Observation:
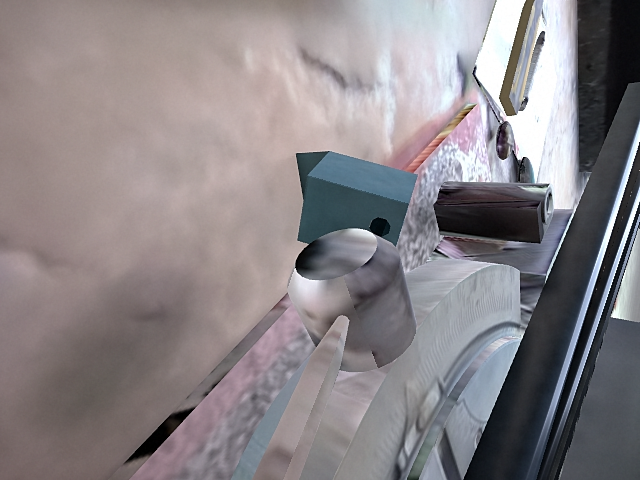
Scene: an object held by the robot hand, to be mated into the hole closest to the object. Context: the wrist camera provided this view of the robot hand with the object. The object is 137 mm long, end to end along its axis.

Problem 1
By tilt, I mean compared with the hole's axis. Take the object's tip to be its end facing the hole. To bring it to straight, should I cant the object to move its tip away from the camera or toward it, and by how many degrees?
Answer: Tip toward the camera, 4°
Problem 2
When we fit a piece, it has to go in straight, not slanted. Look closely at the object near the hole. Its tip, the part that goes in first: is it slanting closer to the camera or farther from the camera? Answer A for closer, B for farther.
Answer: B
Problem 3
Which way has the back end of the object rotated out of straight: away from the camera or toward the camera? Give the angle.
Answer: Toward the camera, 4°
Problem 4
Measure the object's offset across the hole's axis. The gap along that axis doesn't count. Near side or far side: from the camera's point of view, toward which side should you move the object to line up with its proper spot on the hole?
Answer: Far side
